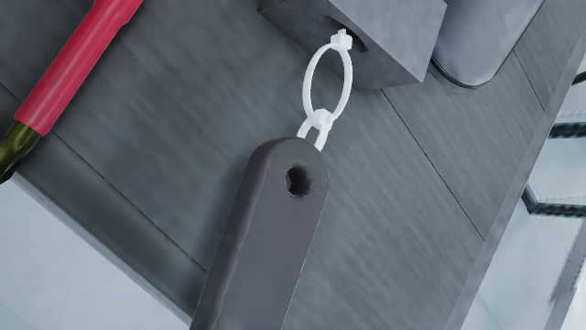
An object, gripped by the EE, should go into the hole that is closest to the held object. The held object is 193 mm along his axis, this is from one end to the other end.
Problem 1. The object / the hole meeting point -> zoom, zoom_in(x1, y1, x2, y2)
zoom_in(200, 0, 450, 250)
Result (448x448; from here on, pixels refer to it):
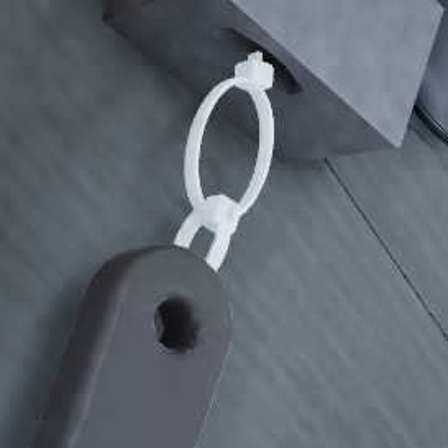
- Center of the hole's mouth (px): (259, 62)
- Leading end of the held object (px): (260, 57)
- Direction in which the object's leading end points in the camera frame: [0.31, -0.90, 0.30]
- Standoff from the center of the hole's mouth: 0.1 mm
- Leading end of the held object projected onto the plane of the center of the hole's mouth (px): (260, 56)
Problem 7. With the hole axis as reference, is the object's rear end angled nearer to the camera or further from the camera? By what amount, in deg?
2 degrees nearer
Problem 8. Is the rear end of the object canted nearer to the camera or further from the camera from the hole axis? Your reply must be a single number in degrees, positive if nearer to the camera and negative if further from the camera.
2
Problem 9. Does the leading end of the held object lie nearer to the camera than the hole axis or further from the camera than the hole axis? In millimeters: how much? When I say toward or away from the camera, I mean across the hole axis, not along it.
1.8 mm nearer
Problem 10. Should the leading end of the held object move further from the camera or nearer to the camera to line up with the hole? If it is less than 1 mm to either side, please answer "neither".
Further
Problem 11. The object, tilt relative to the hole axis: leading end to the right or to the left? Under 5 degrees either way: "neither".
neither
